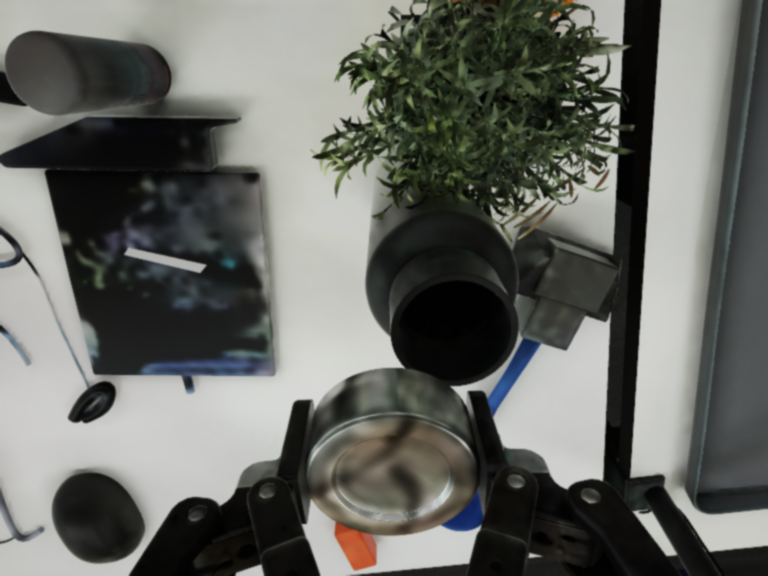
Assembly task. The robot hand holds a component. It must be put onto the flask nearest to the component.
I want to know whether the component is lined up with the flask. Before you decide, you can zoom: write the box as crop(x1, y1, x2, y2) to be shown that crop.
crop(130, 130, 560, 560)
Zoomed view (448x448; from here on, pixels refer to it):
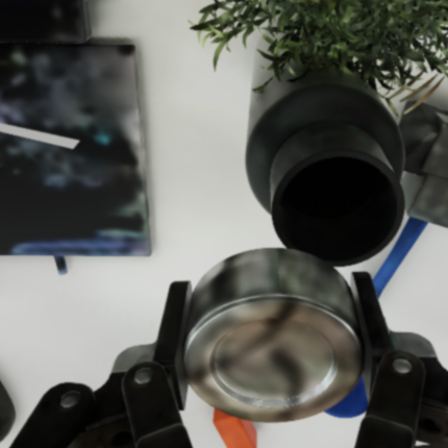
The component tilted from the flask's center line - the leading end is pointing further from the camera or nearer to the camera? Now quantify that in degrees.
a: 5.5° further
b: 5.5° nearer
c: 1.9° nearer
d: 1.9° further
b
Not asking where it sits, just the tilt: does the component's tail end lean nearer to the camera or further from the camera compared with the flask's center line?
further
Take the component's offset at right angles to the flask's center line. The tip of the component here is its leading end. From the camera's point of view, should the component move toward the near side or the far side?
Toward the near side.
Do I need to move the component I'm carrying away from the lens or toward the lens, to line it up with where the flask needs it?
I need to move it toward the lens.
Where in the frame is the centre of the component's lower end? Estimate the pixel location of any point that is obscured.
[272, 312]
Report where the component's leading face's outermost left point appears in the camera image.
[191, 321]
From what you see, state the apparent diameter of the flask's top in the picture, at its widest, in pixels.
136
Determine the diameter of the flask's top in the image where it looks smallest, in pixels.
117
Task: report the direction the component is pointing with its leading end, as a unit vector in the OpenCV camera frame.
[-0.01, -0.48, 0.88]
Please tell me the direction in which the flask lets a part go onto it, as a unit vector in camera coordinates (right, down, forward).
[0.00, -0.39, 0.92]
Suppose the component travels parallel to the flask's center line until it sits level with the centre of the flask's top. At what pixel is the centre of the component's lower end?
[271, 272]
